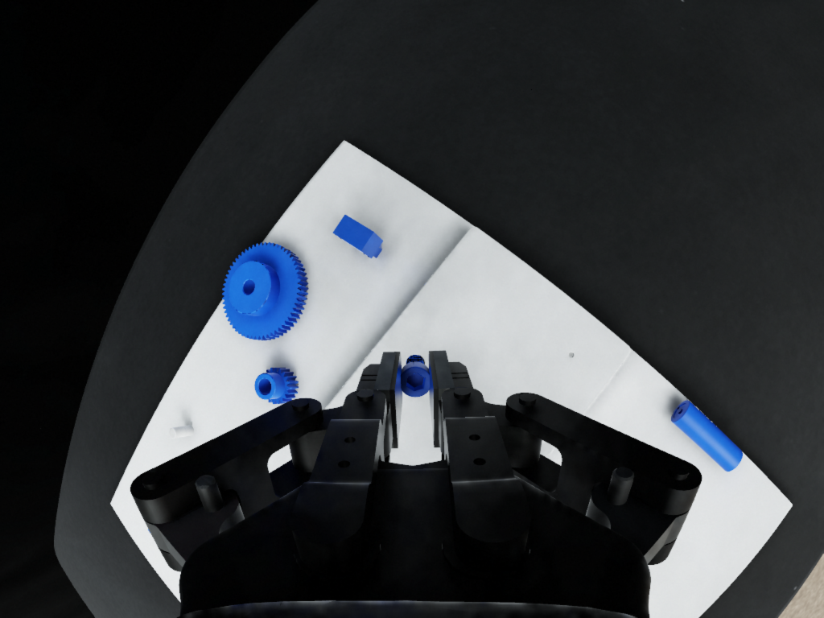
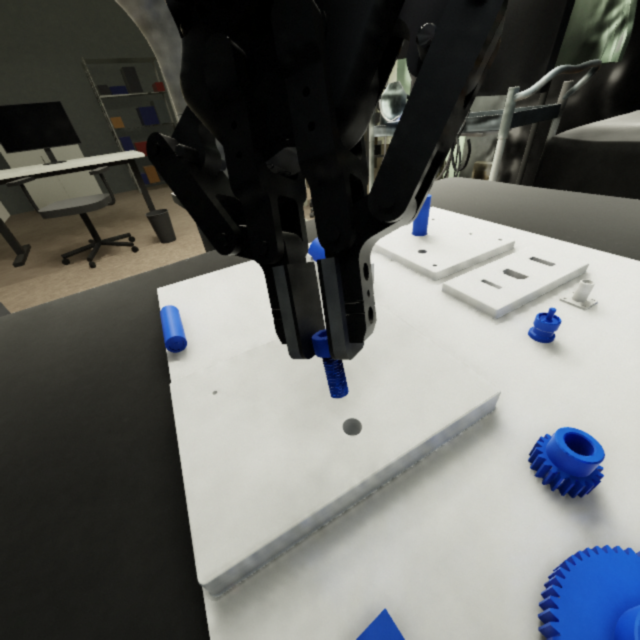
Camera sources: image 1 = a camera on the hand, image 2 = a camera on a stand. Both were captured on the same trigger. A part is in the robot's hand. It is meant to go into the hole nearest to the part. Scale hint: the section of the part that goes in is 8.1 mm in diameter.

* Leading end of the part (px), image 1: (414, 363)
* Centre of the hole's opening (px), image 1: (416, 363)
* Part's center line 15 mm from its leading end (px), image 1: (415, 372)
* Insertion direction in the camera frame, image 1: [0.24, 0.13, 0.96]
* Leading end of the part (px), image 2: (339, 393)
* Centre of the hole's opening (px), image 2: (352, 426)
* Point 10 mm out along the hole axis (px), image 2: (351, 413)
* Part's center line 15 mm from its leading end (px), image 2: (332, 362)
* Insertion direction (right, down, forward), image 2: [0.10, 0.80, 0.59]
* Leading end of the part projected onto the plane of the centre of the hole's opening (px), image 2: (342, 424)
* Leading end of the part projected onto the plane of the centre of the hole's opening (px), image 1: (425, 363)
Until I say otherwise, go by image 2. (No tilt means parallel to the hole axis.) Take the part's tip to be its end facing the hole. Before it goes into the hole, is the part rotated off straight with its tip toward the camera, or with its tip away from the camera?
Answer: It's rotated with its tip toward the camera.
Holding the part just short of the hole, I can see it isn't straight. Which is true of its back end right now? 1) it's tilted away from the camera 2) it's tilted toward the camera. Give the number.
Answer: 1
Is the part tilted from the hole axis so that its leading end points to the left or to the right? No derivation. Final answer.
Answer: Right
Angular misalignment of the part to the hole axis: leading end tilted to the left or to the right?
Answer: Right
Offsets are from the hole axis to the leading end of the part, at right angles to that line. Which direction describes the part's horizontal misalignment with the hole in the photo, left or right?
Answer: Left
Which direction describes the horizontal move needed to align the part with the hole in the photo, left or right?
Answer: Right
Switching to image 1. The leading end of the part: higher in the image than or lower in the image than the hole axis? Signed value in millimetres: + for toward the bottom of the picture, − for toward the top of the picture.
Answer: -0.1
